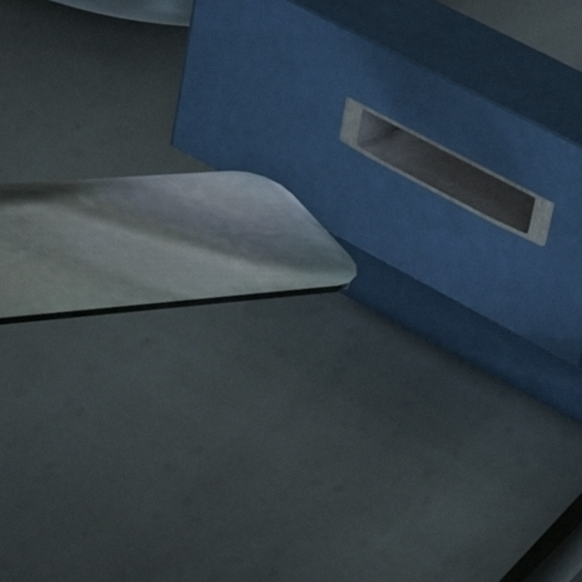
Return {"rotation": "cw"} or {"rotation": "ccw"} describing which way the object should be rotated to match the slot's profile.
{"rotation": "ccw"}

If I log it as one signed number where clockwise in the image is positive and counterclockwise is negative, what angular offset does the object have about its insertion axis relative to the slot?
8.2°

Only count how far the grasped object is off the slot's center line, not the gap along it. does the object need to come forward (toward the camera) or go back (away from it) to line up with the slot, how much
back, 1.4 mm

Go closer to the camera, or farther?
Farther.

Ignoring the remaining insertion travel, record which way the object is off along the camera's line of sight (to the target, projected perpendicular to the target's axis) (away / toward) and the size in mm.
Toward, 1.4 mm

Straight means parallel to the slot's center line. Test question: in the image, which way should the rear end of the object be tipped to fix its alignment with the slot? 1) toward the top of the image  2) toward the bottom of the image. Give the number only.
2

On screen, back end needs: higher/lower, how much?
Lower, 11.5°

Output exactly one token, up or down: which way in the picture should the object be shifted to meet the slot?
up

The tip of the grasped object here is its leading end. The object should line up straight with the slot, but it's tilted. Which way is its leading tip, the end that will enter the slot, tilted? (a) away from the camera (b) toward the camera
b
